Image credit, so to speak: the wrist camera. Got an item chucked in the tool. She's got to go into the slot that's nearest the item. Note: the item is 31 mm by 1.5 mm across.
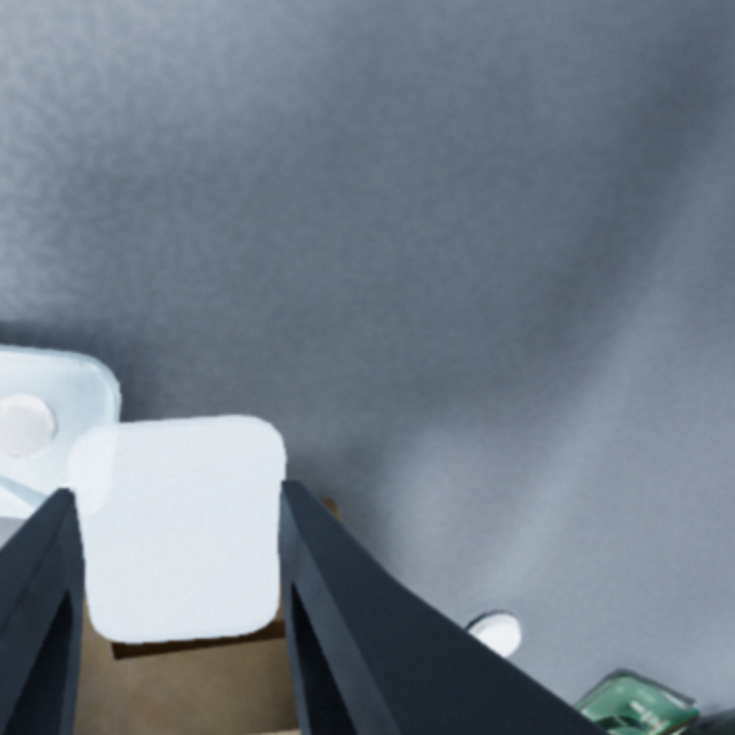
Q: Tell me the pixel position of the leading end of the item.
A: [185, 635]
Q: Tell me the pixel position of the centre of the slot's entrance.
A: [206, 639]
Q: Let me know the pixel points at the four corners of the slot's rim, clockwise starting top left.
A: [110, 642], [300, 617], [305, 635], [109, 660]
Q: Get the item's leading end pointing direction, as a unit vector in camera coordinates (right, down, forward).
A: [0.04, 0.82, 0.57]
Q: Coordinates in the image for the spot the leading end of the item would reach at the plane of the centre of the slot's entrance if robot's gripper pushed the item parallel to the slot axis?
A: [187, 641]
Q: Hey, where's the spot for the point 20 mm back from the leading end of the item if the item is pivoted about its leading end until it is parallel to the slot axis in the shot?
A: [168, 545]
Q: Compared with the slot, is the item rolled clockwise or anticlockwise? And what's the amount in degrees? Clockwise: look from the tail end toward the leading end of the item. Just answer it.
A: 1° anticlockwise
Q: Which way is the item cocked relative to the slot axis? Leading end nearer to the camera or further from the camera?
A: further
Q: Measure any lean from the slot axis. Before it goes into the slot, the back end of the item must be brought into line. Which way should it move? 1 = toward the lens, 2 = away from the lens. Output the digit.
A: 2
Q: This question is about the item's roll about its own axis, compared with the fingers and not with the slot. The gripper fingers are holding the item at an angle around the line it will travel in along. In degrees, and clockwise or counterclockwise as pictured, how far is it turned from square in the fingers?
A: 3 degrees, counterclockwise
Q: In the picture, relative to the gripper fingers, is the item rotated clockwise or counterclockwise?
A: It's rotated counterclockwise.
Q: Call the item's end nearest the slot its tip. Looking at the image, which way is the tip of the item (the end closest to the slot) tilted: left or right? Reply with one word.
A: left
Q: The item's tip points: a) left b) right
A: a
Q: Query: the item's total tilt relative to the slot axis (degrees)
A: 10
